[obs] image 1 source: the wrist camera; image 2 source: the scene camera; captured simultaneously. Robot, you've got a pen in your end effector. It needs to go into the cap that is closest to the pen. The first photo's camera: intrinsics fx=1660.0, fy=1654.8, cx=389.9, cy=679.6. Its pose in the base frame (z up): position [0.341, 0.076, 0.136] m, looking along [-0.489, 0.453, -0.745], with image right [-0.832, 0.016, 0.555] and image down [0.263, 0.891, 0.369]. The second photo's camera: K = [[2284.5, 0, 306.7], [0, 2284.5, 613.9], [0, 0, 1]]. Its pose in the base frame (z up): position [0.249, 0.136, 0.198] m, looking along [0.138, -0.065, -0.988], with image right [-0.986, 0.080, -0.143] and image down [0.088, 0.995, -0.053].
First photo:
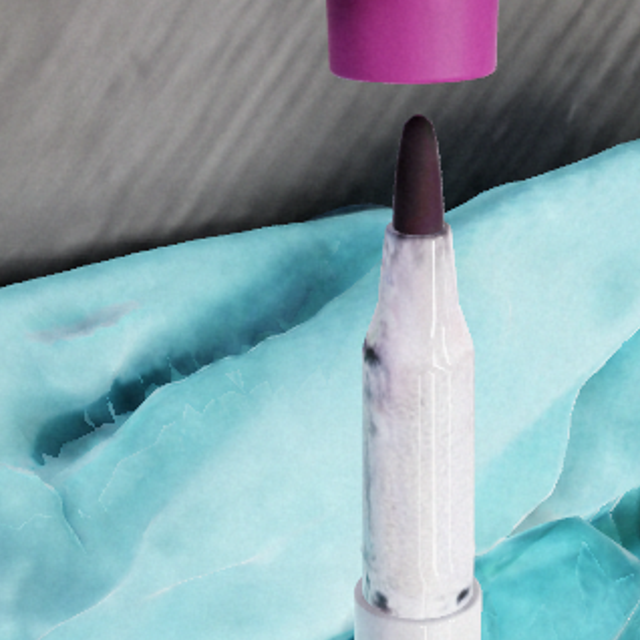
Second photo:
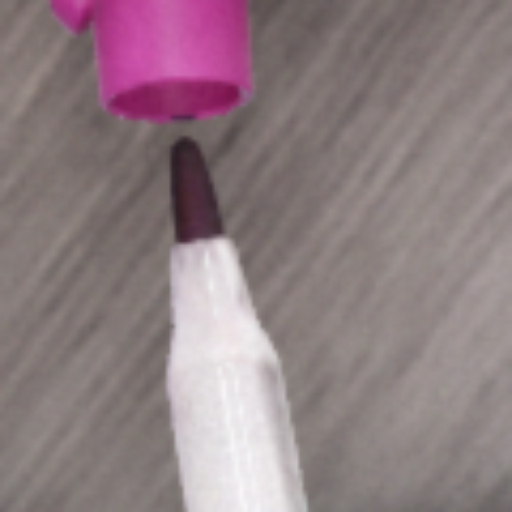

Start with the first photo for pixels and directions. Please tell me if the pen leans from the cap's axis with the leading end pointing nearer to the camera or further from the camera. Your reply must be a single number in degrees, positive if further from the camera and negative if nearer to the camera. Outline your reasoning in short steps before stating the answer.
Leading end at (418, 116)
30 mm back along its center line: (417, 516)
If it were straight, that would be at (418, 540)
The difference has a component of 20.0 px further from the camera
At about 5.08 px/mm, that's 20.0 / 5.08 = 3.9 mm
Its back end leans asin(3.9 / 30) = 7° that way, so its leading end points nearer to the camera
Answer: -7
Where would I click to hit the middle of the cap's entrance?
(412, 72)
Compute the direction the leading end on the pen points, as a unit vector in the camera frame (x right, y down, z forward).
[-0.01, -0.82, -0.57]
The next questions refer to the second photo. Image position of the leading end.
(183, 138)
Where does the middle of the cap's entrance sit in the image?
(177, 101)
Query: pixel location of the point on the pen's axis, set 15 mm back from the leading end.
(219, 350)
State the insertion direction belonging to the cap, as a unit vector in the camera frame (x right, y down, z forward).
[-0.08, -1.00, 0.05]
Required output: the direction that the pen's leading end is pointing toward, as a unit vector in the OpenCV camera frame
[-0.17, -0.98, -0.05]
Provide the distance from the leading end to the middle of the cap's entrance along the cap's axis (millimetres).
2.7
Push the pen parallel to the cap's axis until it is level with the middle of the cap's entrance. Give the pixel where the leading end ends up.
(180, 100)
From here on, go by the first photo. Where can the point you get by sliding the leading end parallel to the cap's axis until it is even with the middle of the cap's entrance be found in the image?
(418, 72)
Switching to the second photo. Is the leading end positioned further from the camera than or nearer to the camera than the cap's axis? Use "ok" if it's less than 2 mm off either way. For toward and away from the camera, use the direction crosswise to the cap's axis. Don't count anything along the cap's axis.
ok
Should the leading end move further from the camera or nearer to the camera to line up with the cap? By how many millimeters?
0.3 mm further
